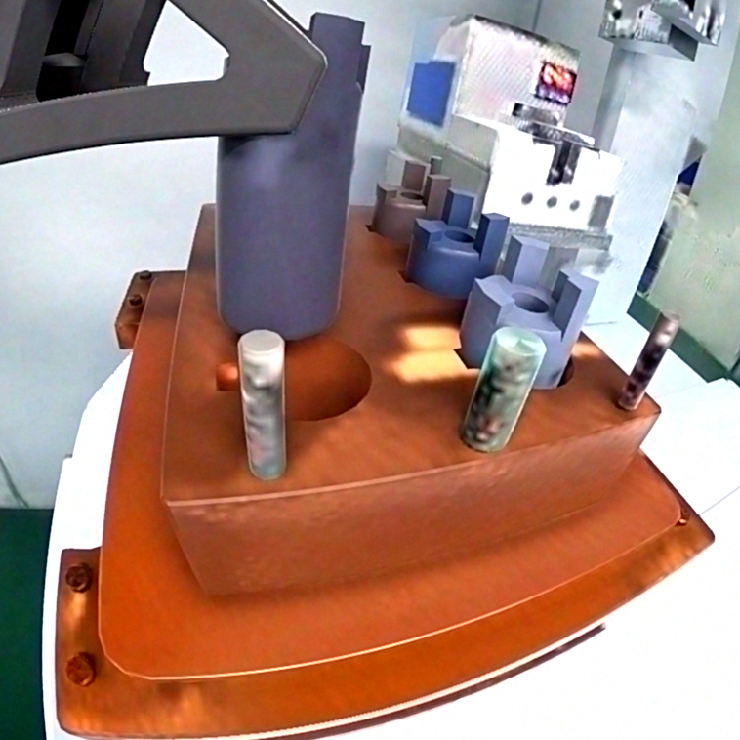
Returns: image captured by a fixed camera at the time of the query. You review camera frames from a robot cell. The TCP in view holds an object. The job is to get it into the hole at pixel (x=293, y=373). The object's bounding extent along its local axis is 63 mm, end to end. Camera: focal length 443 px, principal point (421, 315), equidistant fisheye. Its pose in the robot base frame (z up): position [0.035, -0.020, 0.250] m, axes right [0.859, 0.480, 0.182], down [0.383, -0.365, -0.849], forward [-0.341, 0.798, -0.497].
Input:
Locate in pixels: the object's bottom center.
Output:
(278, 309)

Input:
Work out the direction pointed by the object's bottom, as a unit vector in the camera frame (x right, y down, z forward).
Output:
[-0.16, 0.88, 0.44]

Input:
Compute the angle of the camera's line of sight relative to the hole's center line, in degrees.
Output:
50.7°

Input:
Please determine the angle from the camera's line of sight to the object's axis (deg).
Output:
62.7°

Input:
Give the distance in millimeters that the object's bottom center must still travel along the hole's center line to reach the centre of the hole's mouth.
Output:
5.9 mm

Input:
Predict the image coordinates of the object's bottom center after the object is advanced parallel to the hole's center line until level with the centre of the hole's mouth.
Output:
(277, 330)

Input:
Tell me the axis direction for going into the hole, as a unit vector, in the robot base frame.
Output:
[0.00, 0.00, -1.00]

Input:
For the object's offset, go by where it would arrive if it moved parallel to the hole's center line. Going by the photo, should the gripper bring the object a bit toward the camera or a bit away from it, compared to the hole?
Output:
A bit toward the camera, 16.1 mm.

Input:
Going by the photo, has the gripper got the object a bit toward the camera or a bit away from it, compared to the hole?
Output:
A bit away from the camera, 16.1 mm.

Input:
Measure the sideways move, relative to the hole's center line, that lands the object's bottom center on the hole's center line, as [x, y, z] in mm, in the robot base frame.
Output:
[13.8, -9.1, 0.0]

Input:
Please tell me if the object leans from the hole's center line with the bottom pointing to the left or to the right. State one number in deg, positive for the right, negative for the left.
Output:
0.5

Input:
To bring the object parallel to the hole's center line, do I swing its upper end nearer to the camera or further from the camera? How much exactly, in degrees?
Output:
nearer, 3.8°

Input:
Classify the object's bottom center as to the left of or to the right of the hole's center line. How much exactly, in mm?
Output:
left, 3.7 mm
